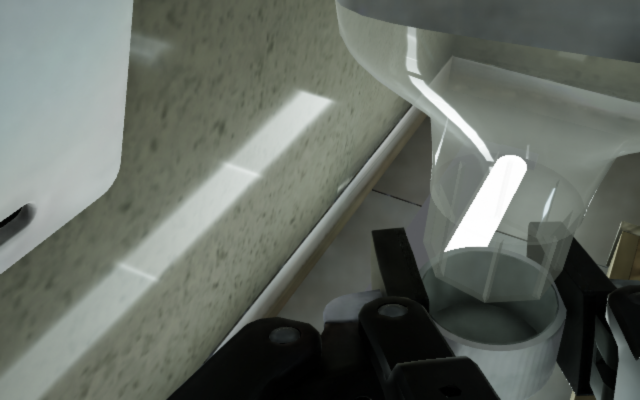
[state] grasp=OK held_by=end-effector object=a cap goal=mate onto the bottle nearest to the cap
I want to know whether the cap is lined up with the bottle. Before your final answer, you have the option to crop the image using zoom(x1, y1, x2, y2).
zoom(320, 80, 640, 400)
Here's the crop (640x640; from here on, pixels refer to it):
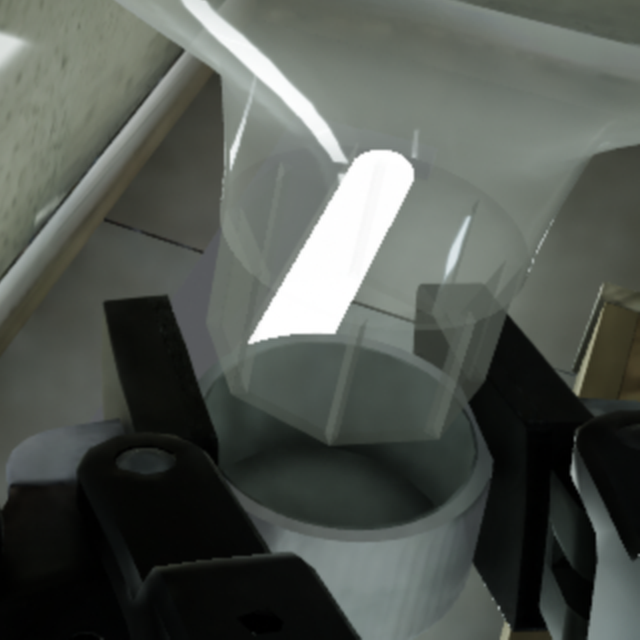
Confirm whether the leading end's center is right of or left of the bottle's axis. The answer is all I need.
Right
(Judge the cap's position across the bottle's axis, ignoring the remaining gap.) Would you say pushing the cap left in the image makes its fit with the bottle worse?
No
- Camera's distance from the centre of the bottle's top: 14.0 cm
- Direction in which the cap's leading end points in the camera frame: [-0.03, -0.81, -0.59]
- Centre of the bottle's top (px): (342, 351)
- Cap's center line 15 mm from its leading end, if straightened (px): (310, 531)
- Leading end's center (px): (336, 428)
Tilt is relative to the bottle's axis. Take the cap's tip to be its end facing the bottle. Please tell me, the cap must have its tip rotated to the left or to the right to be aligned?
To the right.
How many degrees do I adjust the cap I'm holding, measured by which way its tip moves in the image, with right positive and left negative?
4.6°
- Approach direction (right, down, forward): [0.05, -0.80, -0.60]
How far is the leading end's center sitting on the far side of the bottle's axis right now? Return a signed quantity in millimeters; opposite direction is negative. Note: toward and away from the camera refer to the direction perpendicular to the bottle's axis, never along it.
5.5
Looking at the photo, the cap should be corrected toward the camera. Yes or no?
Yes
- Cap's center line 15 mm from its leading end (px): (321, 533)
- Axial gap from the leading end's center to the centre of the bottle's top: 14.3 mm
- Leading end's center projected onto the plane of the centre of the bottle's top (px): (364, 318)
